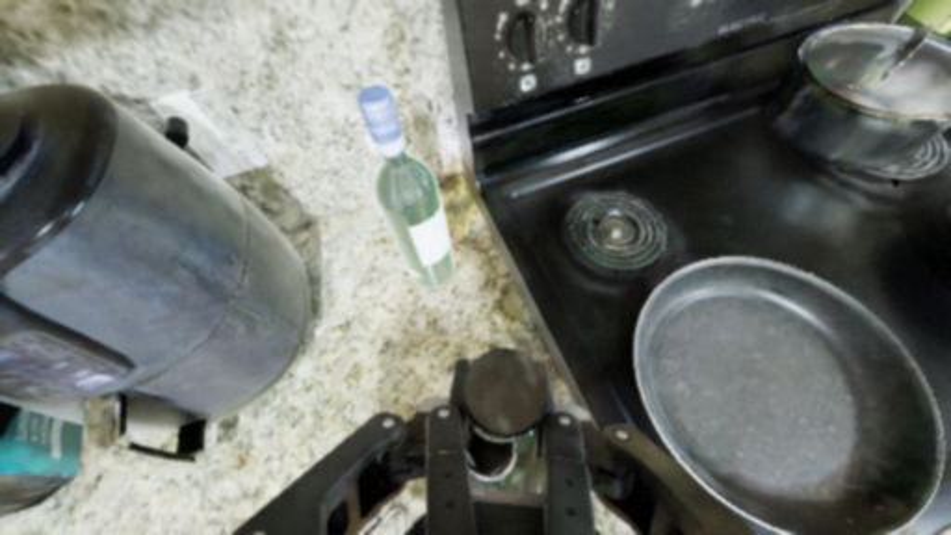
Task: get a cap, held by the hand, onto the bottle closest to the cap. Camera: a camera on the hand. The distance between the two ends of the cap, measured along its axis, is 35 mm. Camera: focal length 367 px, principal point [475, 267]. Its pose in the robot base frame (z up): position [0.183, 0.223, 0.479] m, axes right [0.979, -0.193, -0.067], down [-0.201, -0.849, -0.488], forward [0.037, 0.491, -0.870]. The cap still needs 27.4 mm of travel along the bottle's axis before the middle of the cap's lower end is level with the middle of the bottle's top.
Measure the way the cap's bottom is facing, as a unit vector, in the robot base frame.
[-0.05, 0.03, -1.00]

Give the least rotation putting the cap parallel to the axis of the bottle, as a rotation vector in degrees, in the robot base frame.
[-2, -3, 0]

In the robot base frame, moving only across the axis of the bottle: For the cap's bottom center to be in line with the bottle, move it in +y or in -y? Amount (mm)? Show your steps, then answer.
Move right ≈ -7.5 mm, along [0.98, -0.19, 0.00]
Move down in the image ≈ 14.6 mm, along [-0.19, -0.98, 0.00]
y: -7.5 × -0.19 + 14.6 × -0.98 = -12.9 mm
=> -y, 12.9 mm

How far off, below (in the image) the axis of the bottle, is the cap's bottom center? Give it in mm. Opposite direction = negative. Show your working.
Bottom at [500, 403], bottle at [486, 445]
Gap along the axis ≈ 27.4 mm
Pushed straight on, it lands at [500, 412]
Its miss has a component of 32.0 px up in the image
Scale that way ≈ 2.2 px/mm
Offset = 32.0 / 2.2 = 14.5 mm
=> -14.5

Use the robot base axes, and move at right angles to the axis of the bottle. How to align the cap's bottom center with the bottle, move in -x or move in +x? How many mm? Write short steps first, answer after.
Move right ≈ -7.5 mm, along [0.98, -0.19, 0.00]
Move down in the image ≈ 14.6 mm, along [-0.19, -0.98, 0.00]
x: -7.5 × 0.98 + 14.6 × -0.19 = -10.1 mm
=> -x, 10.1 mm

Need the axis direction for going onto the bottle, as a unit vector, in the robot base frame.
[0.00, 0.00, -1.00]

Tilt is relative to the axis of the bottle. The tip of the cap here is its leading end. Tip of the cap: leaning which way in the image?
Left

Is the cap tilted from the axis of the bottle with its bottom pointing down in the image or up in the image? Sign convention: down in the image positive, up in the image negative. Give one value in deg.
-1

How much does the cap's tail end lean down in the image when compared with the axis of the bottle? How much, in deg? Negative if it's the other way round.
1
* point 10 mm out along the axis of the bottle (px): [485, 443]
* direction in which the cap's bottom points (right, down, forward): [0.01, 0.47, 0.88]
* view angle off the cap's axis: 8 degrees
